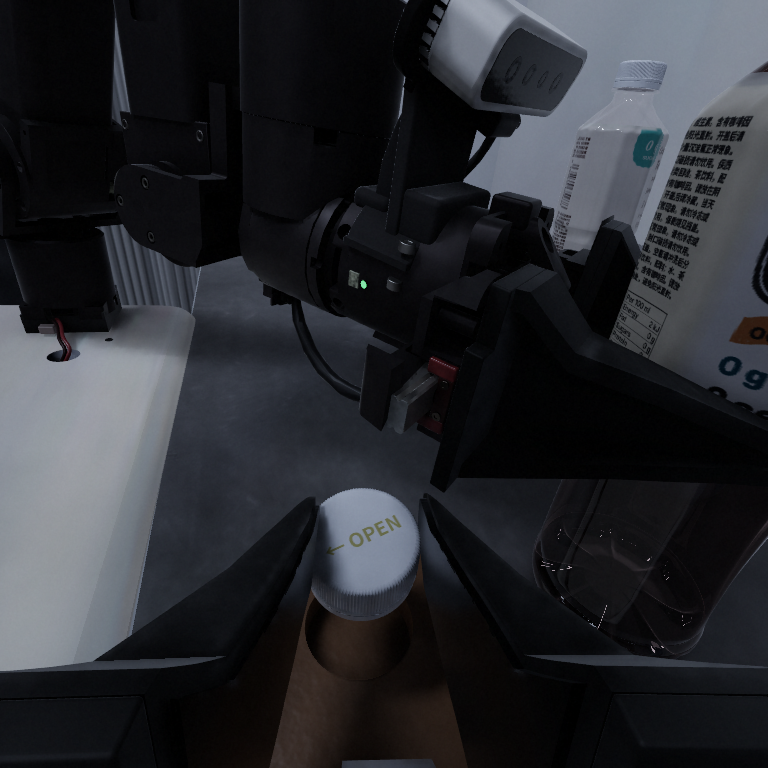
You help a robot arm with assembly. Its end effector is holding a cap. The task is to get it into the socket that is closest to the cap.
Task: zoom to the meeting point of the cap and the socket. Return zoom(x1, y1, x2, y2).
zoom(180, 458, 490, 768)
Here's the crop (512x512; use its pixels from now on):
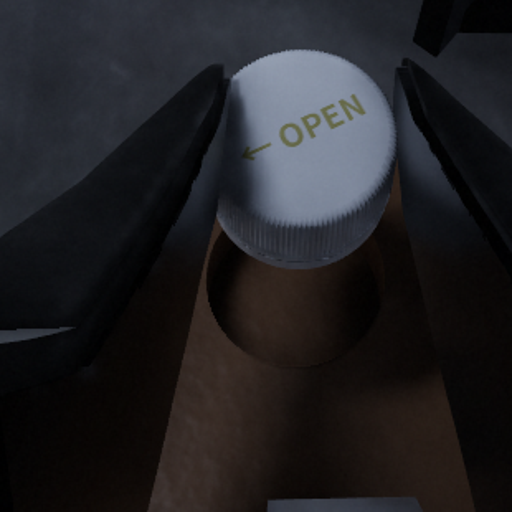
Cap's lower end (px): (300, 174)
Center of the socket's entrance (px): (296, 270)
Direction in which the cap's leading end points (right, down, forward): [-0.06, 0.75, 0.66]
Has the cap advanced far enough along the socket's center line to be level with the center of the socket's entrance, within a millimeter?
No
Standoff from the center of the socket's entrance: 26 mm
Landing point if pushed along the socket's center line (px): (293, 265)
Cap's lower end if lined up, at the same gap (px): (302, 180)
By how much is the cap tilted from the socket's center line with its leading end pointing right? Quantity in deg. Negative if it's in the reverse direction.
0
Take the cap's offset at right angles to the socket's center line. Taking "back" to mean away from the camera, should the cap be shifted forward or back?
forward
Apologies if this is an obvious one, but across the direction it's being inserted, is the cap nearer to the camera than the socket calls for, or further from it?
further
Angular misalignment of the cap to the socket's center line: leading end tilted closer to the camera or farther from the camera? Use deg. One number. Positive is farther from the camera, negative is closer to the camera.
+11
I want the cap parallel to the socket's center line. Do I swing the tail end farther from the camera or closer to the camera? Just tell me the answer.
Farther
